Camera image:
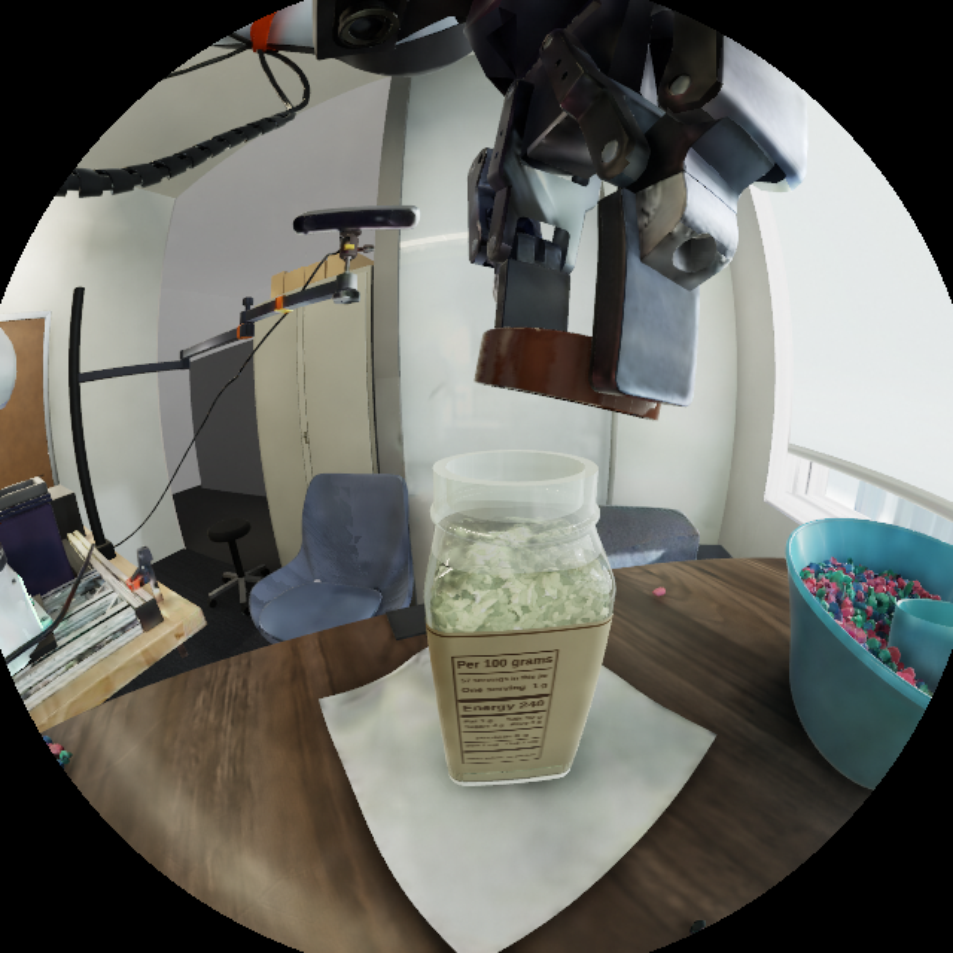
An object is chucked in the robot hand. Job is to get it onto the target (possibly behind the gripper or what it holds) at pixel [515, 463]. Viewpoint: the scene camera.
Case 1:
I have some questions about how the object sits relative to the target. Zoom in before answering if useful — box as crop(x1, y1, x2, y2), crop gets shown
crop(270, 190, 700, 620)
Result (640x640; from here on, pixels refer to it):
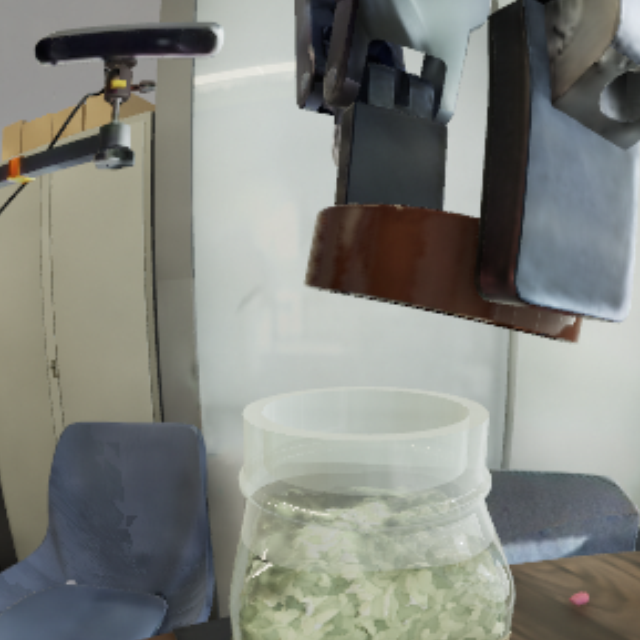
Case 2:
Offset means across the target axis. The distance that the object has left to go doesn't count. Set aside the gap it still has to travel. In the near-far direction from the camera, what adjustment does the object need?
Move it nearer the camera.
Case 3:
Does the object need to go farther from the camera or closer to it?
Closer to the camera, by 6.5 mm.
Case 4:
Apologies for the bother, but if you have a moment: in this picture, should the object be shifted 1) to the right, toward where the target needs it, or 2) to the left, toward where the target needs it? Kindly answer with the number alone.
2
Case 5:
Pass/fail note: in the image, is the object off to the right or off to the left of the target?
Off to the right
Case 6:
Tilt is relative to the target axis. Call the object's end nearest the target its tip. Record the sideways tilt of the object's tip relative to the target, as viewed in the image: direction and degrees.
Left, 10.6°
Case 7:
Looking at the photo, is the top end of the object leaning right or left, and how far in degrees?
Right, 10.6°
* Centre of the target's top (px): (366, 407)
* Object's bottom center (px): (441, 313)
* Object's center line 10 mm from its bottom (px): (452, 252)
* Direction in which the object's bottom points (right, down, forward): [-0.16, 0.95, 0.25]
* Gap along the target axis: 14.2 mm
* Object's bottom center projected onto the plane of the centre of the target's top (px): (439, 401)
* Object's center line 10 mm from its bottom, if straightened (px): (441, 251)
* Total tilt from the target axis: 10.6 degrees
